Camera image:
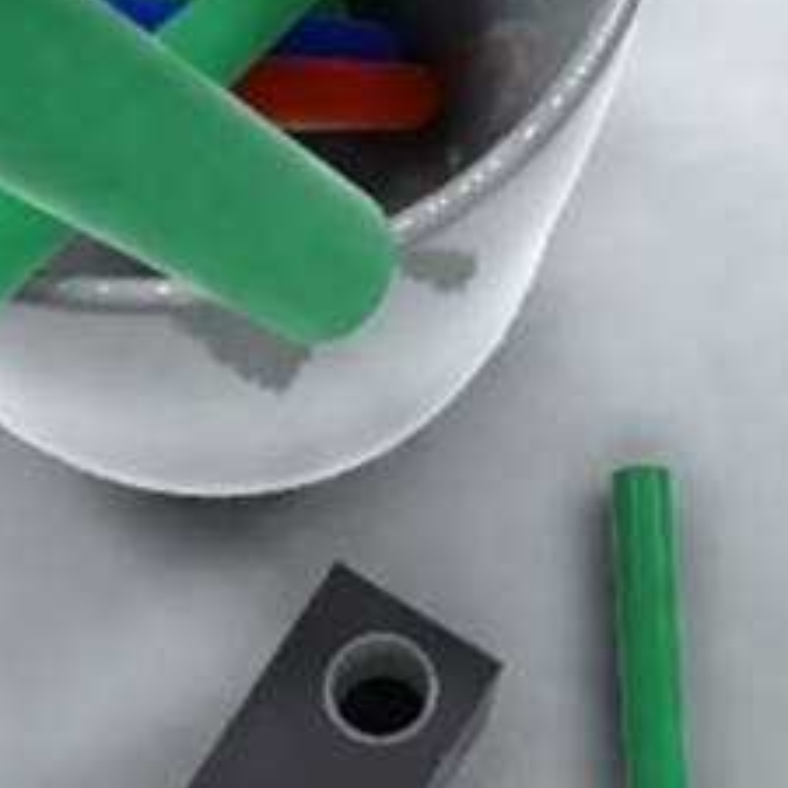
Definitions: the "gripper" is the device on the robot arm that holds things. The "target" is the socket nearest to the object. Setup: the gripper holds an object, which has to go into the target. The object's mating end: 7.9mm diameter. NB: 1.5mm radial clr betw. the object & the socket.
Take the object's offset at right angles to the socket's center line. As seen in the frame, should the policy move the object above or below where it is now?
Below
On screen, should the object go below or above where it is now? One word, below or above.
below
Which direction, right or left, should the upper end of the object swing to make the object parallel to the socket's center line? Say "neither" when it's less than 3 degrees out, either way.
right
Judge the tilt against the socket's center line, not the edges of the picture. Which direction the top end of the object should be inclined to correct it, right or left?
It should be inclined to the right.
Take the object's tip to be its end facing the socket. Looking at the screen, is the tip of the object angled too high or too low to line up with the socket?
Too high
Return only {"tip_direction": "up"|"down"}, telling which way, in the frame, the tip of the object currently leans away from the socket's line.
{"tip_direction": "up"}
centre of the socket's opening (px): (380, 688)
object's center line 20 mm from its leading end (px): (91, 119)
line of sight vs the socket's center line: 10 degrees
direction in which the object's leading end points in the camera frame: [0.32, 0.04, 0.95]
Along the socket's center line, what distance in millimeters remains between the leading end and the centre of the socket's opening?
Unclear when looking along the axis: probably 104 to 126 mm. A side view would settle it.
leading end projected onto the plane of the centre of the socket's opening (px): (361, 680)
